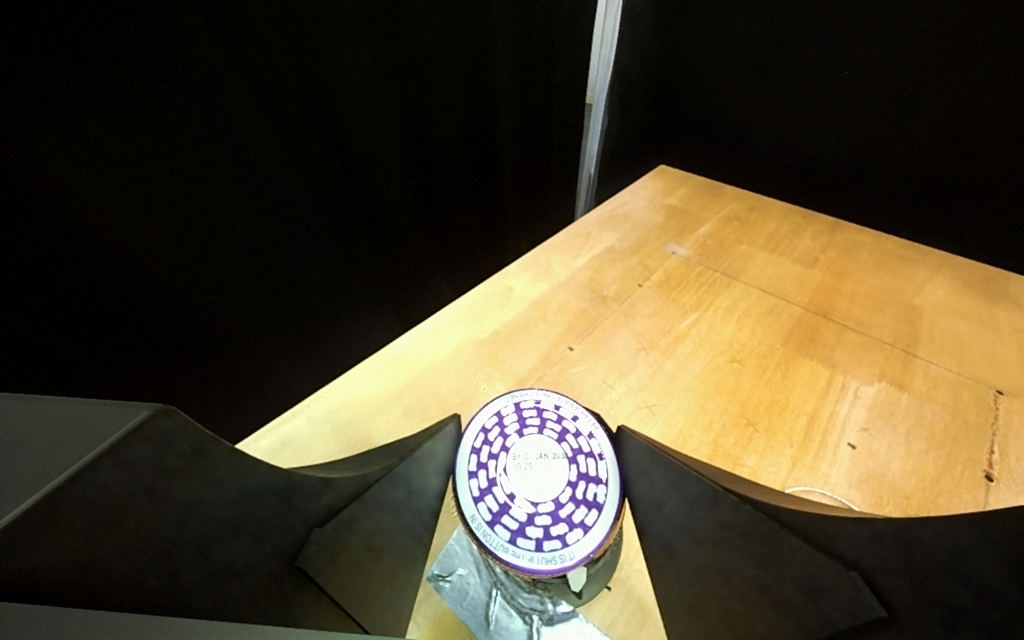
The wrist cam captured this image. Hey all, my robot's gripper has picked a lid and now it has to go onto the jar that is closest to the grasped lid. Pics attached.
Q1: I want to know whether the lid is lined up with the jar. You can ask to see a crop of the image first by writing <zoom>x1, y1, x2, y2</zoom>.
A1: <zoom>370, 320, 690, 640</zoom>
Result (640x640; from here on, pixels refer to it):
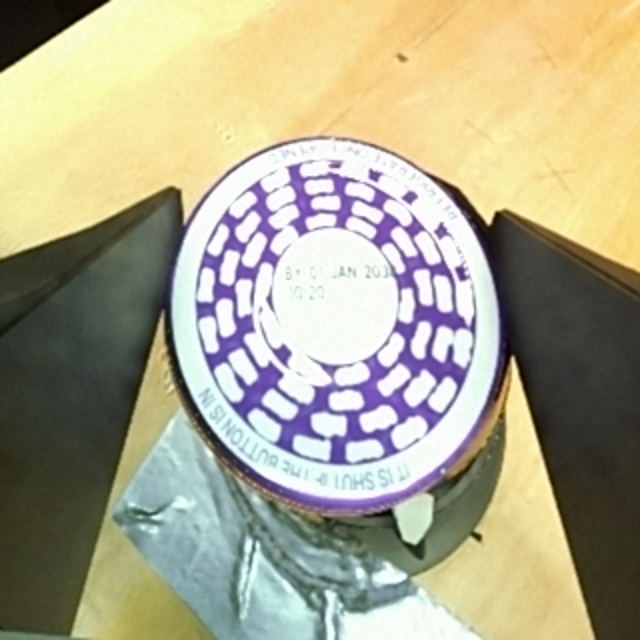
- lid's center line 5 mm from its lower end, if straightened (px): (331, 293)

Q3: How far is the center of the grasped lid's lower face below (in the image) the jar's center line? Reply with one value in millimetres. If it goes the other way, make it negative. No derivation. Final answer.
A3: 5.2
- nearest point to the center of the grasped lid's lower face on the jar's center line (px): (378, 273)
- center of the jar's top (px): (376, 283)
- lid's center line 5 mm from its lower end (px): (334, 294)
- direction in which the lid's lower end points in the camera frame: [-0.06, 0.61, 0.79]
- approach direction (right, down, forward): [0.05, 0.64, 0.76]

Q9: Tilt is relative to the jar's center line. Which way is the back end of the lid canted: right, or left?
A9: It's canted right.

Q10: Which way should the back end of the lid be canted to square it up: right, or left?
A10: It should be canted left.
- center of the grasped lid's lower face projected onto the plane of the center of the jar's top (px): (330, 310)
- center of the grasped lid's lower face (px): (331, 300)

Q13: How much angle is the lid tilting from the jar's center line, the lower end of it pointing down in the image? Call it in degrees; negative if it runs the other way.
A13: -2

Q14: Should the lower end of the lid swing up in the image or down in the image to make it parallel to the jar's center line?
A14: down
